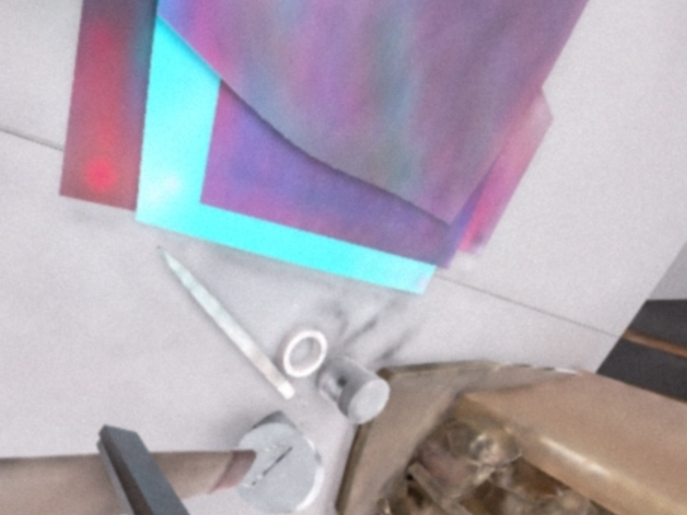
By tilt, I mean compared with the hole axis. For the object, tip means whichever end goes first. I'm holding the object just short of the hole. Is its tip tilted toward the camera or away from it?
Toward the camera.

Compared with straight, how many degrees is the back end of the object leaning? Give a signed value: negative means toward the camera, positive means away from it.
+1.9°

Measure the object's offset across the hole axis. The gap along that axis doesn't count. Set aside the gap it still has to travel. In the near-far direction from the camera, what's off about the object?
It's too near the camera.

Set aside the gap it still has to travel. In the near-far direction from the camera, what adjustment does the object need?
Move it farther from the camera.

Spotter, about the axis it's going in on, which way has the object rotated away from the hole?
Counterclockwise

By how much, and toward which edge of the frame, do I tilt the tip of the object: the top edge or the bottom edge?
8.5° toward the bottom edge
